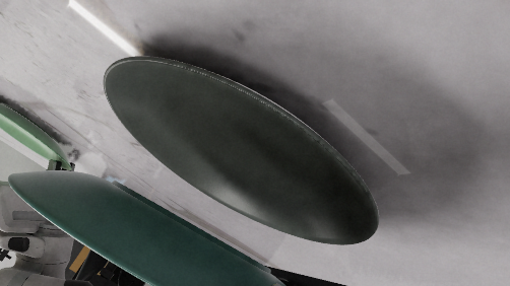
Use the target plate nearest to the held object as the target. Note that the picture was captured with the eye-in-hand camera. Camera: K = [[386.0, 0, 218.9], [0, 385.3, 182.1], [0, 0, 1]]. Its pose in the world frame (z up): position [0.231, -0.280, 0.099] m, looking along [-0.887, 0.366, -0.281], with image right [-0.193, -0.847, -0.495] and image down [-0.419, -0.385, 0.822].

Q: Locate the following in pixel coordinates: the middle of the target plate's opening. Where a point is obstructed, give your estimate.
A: (230, 168)
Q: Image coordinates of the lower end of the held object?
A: (192, 224)
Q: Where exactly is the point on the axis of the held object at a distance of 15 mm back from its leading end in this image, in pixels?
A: (179, 249)
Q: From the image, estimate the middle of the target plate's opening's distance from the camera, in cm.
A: 23.8 cm
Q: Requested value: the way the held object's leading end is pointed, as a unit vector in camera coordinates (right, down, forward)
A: [0.49, -0.86, 0.12]
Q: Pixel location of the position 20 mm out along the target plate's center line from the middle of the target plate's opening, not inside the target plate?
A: (214, 195)
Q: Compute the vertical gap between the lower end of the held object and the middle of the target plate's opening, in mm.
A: 44.3 mm
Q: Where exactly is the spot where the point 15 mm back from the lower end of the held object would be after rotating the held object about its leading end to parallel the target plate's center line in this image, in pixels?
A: (178, 248)
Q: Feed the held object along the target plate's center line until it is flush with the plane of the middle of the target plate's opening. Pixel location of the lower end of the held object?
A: (232, 159)
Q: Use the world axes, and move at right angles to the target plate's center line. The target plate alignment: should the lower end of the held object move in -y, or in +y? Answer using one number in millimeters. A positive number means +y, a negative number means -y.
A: +4.6
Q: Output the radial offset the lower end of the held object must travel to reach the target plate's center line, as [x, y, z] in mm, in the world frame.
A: [-15.7, 4.6, 0.0]
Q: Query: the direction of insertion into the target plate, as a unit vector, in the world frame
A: [0.00, 0.00, -1.00]
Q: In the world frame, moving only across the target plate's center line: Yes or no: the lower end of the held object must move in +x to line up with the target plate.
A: no
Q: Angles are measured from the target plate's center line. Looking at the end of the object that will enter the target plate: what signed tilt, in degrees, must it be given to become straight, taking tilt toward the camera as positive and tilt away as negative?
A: -9.1°
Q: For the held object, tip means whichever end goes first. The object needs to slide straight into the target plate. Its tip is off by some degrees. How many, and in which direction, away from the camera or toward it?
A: 9.1 degrees, toward the camera.
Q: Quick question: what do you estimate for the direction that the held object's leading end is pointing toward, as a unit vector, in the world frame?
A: [0.15, -0.04, -0.99]
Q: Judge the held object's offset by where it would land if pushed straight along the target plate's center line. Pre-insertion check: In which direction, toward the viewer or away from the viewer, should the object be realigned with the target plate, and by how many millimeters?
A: Away from the viewer, 16.3 mm
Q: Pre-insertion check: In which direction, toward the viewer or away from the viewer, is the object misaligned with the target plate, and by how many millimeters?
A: Toward the viewer, 16.3 mm
